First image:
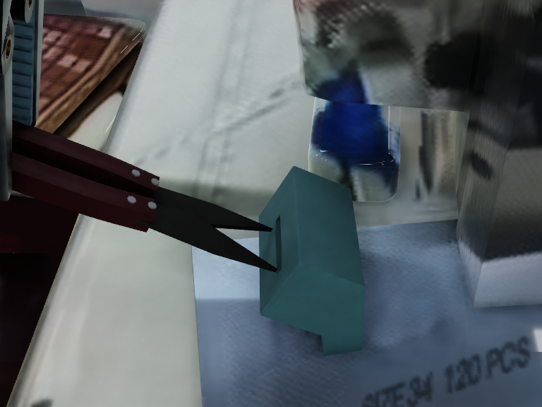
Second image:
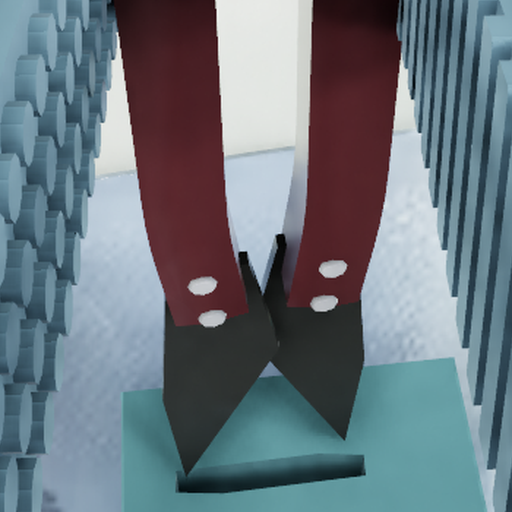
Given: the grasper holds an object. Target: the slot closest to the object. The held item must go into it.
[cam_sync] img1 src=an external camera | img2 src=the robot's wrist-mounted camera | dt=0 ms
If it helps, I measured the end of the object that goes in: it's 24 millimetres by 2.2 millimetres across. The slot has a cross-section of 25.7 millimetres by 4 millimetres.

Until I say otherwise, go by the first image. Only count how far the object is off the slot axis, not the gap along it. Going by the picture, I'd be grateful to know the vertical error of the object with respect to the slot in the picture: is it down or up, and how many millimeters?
Down, 2.4 mm

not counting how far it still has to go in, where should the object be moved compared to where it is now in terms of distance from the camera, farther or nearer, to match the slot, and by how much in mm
nearer, 1.4 mm

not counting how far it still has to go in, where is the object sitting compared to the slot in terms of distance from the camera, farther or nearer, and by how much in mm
farther, 1.4 mm

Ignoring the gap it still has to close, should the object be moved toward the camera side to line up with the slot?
Yes

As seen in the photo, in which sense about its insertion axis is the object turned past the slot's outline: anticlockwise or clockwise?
anticlockwise

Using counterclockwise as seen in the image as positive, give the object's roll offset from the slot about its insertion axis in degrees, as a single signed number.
7

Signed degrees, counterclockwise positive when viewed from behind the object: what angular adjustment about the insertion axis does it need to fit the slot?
-7
